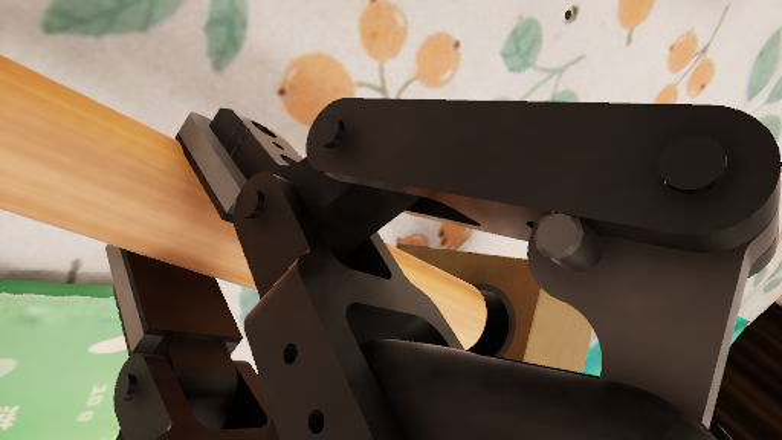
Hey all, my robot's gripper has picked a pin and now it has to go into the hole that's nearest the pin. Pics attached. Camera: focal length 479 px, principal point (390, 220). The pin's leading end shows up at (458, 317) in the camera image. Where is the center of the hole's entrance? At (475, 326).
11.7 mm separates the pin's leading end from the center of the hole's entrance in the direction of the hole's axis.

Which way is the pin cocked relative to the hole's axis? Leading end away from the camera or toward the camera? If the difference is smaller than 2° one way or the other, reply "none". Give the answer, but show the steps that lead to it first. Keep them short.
If it were straight, the pin would be seen about 37° from end-on
It's seen about 40° from end-on
Its tail end leans 40 - 37 = 3° away from the camera, so its leading end points toward the camera
Answer: toward
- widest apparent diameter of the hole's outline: 75 px
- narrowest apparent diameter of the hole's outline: 62 px
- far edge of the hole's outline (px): (447, 314)
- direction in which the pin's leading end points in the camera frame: [0.69, 0.37, 0.62]
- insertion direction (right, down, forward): [0.66, 0.37, 0.65]
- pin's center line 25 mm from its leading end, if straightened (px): (416, 300)
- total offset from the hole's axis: 0.4 mm
